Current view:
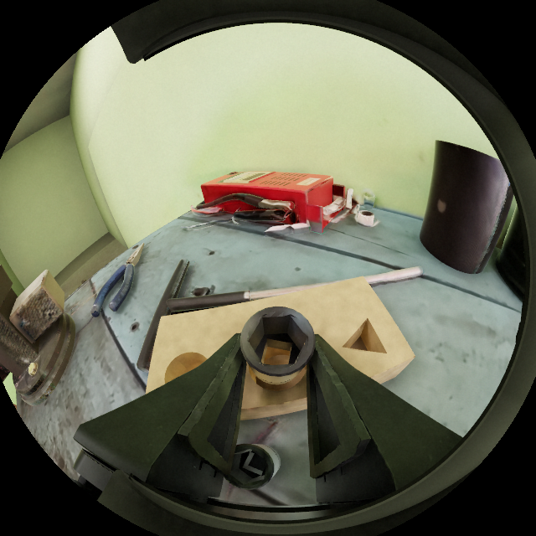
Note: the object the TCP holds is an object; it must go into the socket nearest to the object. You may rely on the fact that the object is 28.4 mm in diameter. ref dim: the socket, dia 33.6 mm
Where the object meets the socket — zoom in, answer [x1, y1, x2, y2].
[200, 270, 360, 430]
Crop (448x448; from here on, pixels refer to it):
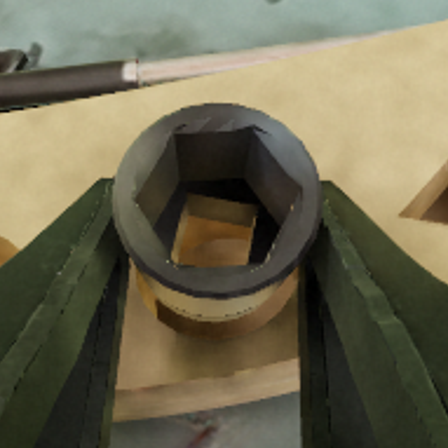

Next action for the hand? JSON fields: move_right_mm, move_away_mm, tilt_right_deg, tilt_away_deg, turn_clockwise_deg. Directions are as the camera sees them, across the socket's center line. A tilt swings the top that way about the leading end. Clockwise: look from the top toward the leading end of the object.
{"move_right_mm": 0.1, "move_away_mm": 0.3, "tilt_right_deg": -4, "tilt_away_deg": 14, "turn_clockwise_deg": 0}
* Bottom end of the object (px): [213, 251]
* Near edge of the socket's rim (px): [235, 337]
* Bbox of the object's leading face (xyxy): [140, 184, 286, 322]
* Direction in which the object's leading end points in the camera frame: [0.02, 0.62, 0.79]
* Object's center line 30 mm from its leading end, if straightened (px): [193, 170]
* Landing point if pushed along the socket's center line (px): [216, 264]
